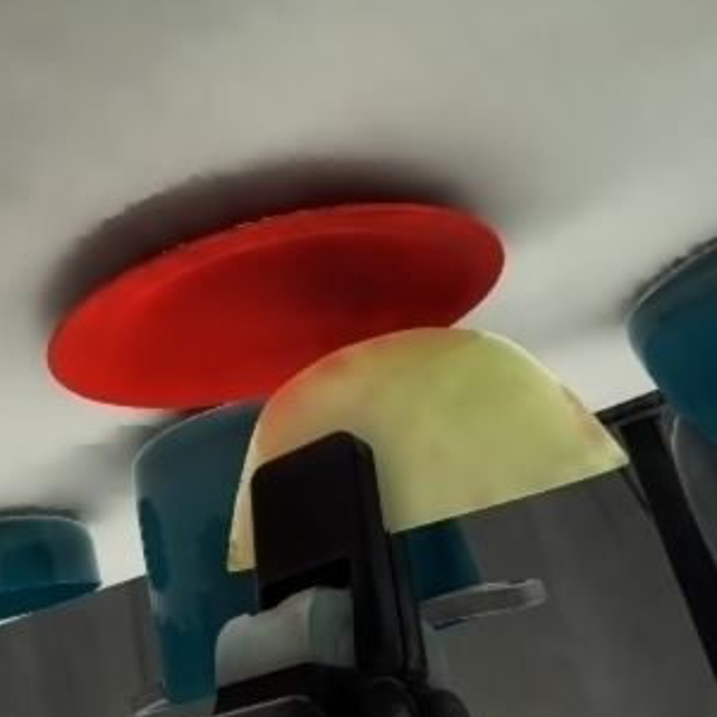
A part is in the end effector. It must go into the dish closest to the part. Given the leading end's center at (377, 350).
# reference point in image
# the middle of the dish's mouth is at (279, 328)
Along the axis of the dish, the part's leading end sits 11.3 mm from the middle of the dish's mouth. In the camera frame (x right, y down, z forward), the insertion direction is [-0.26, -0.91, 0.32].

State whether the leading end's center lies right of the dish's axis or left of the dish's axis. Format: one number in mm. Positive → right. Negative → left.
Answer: 19
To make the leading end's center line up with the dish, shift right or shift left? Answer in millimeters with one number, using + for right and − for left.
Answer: -19
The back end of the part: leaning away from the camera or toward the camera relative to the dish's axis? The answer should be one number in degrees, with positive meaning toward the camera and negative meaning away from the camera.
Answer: -6
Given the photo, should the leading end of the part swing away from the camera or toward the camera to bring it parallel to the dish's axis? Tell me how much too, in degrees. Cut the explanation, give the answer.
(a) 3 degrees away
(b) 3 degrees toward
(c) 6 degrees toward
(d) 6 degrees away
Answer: d
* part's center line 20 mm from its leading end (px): (403, 441)
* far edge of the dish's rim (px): (302, 379)
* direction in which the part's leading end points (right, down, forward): [-0.26, -0.94, 0.22]
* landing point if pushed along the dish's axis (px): (362, 302)
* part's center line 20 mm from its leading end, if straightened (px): (404, 439)
